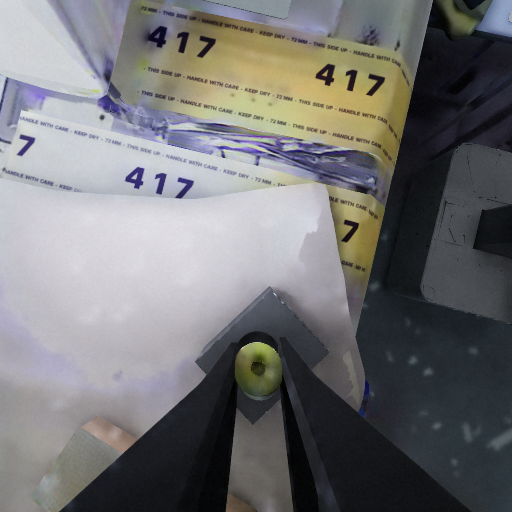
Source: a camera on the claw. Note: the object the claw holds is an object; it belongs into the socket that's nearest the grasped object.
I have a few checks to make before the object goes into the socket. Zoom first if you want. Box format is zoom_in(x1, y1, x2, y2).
zoom_in(200, 290, 350, 440)
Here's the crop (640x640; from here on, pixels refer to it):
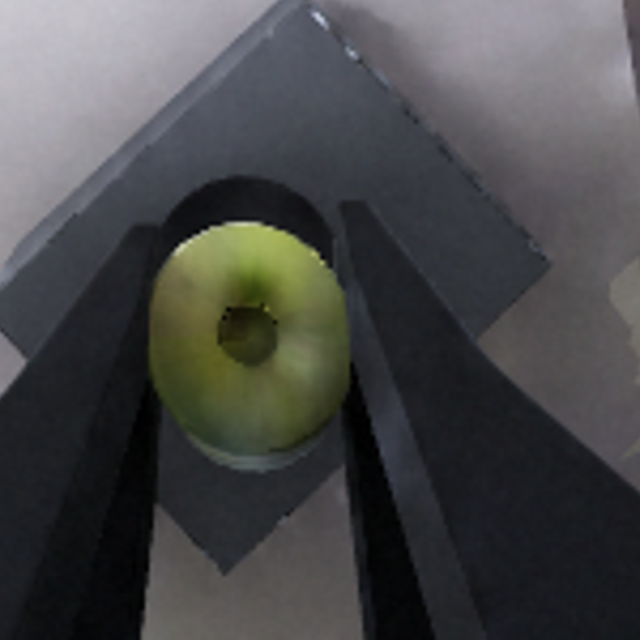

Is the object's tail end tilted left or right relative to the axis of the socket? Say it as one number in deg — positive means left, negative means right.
1

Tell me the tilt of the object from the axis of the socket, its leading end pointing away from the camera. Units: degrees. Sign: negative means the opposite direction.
34

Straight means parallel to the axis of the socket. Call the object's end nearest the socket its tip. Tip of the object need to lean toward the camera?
Yes
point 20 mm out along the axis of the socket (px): (246,342)
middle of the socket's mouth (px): (247,274)

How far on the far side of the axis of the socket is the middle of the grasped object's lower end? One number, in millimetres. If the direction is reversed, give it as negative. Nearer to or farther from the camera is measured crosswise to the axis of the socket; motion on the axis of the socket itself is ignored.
-0.2
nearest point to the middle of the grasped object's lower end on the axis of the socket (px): (246,367)
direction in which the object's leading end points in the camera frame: [0.02, 0.59, 0.81]
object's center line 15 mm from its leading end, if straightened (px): (250,441)
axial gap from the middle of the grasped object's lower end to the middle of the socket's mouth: 25.8 mm
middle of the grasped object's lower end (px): (250,365)
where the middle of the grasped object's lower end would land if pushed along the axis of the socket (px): (250,273)
